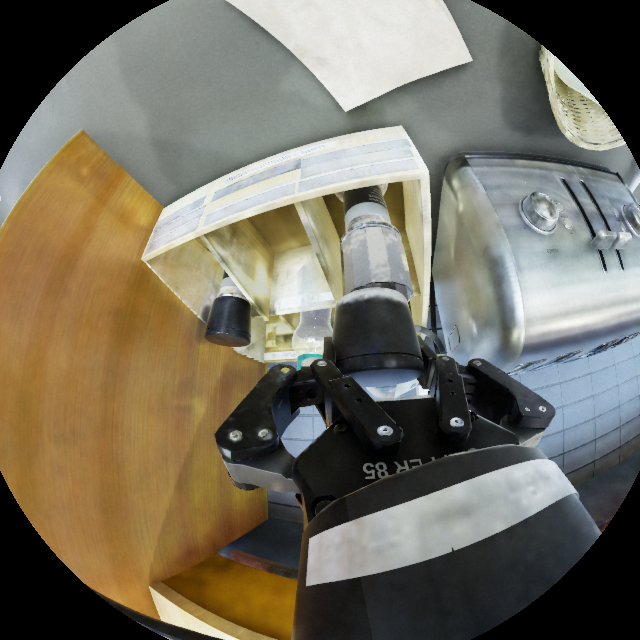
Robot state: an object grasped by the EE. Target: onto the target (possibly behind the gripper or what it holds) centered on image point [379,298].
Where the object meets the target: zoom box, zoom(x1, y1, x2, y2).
zoom(290, 250, 450, 410)
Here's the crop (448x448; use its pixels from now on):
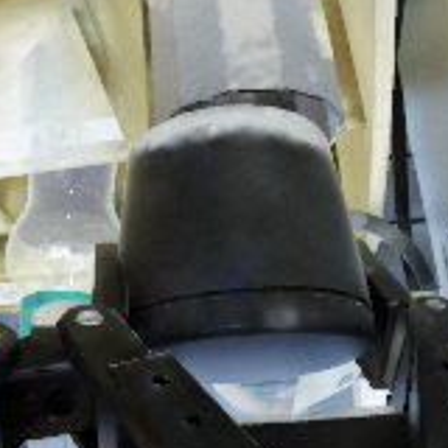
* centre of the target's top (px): (250, 136)
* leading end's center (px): (228, 157)
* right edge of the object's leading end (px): (327, 147)
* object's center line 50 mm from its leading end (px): (241, 357)
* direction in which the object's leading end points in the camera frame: [0.02, -0.91, 0.42]
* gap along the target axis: 6.8 mm
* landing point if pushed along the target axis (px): (225, 132)
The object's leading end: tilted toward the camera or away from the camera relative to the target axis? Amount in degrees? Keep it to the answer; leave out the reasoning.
away, 3 deg
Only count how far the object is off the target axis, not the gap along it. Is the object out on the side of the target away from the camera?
No
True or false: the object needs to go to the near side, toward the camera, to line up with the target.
False
